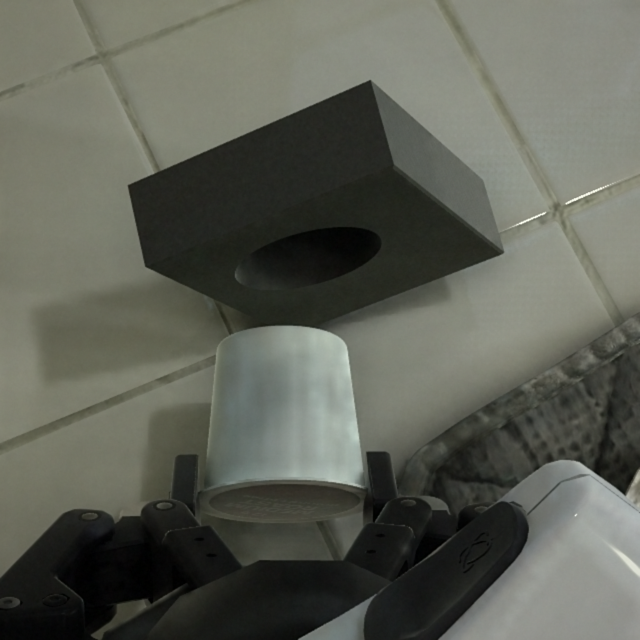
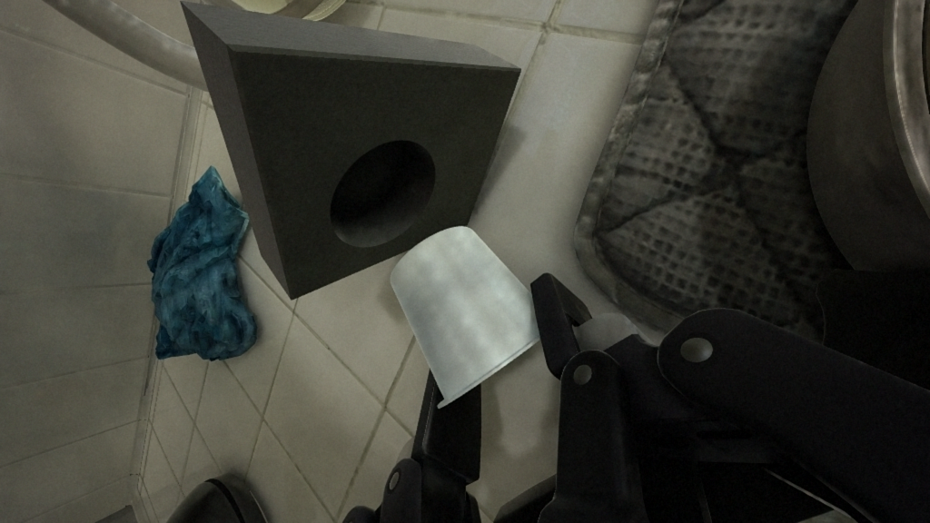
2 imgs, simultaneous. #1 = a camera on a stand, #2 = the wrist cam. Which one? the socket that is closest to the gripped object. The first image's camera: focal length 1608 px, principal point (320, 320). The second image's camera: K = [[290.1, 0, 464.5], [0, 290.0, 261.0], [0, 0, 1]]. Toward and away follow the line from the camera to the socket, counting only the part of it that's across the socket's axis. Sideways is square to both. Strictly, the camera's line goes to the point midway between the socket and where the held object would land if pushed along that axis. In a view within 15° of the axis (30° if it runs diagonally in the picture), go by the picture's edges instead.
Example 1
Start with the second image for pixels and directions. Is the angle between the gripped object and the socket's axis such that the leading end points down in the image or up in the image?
up
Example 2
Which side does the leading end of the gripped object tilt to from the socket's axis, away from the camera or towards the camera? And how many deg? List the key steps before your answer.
If it were straight, the gripped object would be seen about 63° from end-on
It's seen about 68° from end-on
Its rear end leans 68 - 63 = 5° away from the camera, so its leading end points towards the camera
Final answer: towards, 5°
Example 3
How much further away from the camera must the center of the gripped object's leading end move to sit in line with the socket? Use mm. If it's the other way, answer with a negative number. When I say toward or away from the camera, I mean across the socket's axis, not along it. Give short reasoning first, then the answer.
The second image: leading end at (432, 256), socket at (388, 199)
The first image: leading end at (281, 345), socket at (308, 259)
Let g be the gap along the axis, d the offset away from the second image's camera, and s the offset downward in the second image
s ≈ 4.1 mm
In the second image it looks 25.4 mm out along the axis: 0.76 g + 0.65 d - 0.02 s = 25.4
In the first image it looks -13.0 mm across the axis (right is positive): -0.5 d - 0.86 s = -13.0
Solving: g = 17.3 mm, d = 18.9 mm
Final answer: -18.9
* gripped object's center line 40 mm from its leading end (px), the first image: (283, 485)
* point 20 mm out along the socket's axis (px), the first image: (325, 326)
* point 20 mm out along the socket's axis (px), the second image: (426, 234)
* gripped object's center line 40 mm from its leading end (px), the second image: (494, 349)
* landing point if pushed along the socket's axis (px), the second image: (404, 229)
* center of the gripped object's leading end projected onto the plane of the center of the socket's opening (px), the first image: (268, 288)
